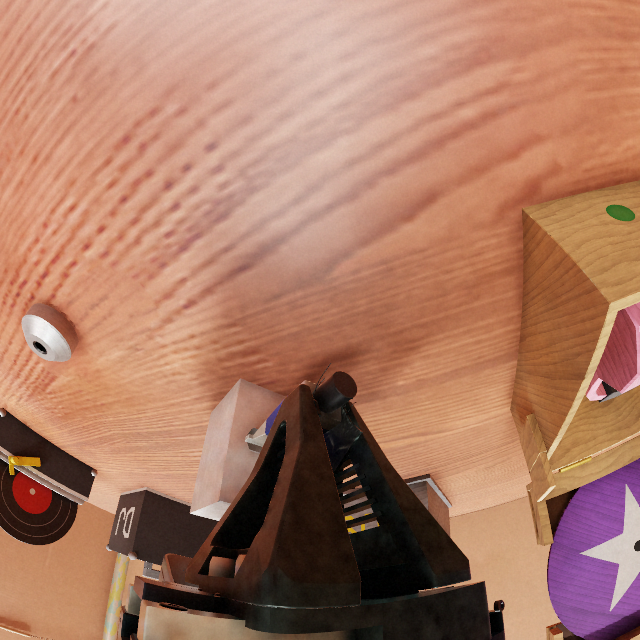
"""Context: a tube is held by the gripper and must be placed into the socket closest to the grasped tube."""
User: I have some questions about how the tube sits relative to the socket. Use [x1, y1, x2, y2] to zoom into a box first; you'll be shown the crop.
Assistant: [210, 340, 370, 500]
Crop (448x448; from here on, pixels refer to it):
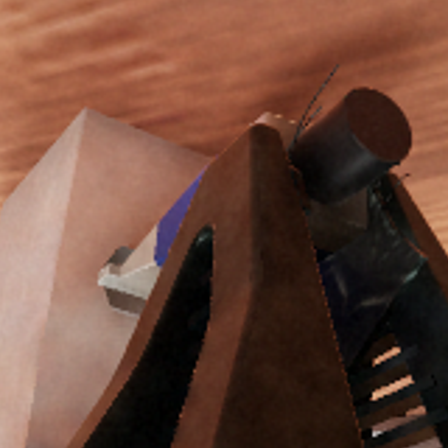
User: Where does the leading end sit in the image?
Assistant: [154, 296]
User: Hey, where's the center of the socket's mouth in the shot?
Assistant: [160, 291]
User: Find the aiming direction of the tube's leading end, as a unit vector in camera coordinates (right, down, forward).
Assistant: [-0.56, 0.61, 0.56]
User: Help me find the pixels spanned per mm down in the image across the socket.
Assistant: 5.6
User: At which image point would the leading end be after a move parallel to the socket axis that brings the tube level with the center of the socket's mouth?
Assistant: [149, 299]
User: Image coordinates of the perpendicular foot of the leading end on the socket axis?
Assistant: [165, 288]
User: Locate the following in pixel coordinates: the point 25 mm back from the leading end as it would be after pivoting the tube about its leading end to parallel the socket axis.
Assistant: [227, 246]
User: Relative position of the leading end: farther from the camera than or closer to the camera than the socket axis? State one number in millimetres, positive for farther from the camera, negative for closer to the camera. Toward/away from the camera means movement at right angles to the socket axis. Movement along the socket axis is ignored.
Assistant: -3
